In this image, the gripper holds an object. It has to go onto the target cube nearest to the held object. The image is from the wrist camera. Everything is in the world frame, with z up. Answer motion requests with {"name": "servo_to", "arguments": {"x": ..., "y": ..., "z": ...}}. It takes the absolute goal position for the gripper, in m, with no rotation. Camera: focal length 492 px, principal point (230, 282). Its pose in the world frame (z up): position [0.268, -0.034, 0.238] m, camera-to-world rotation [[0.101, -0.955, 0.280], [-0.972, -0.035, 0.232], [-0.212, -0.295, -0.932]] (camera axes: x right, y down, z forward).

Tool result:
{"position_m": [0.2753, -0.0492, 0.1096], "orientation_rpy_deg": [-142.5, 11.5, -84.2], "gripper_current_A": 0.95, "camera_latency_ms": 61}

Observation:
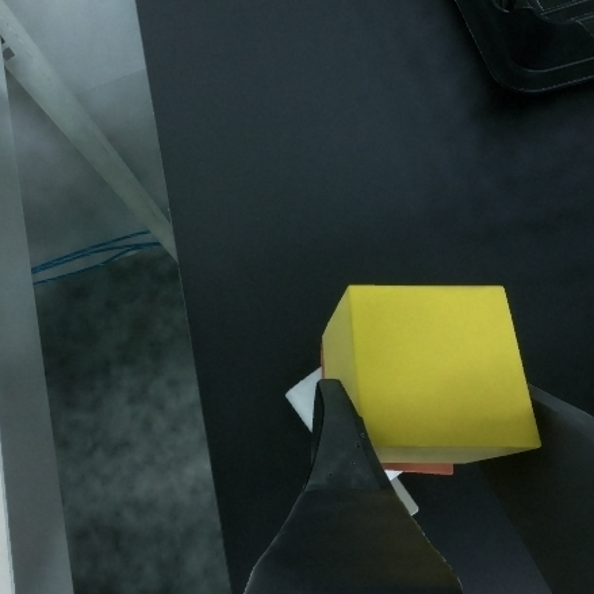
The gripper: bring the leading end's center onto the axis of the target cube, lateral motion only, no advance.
{"name": "servo_to", "arguments": {"x": 0.2734, "y": -0.0481, "z": 0.1096}}
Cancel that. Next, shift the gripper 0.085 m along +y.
{"name": "servo_to", "arguments": {"x": 0.2753, "y": 0.0358, "z": 0.1096}}
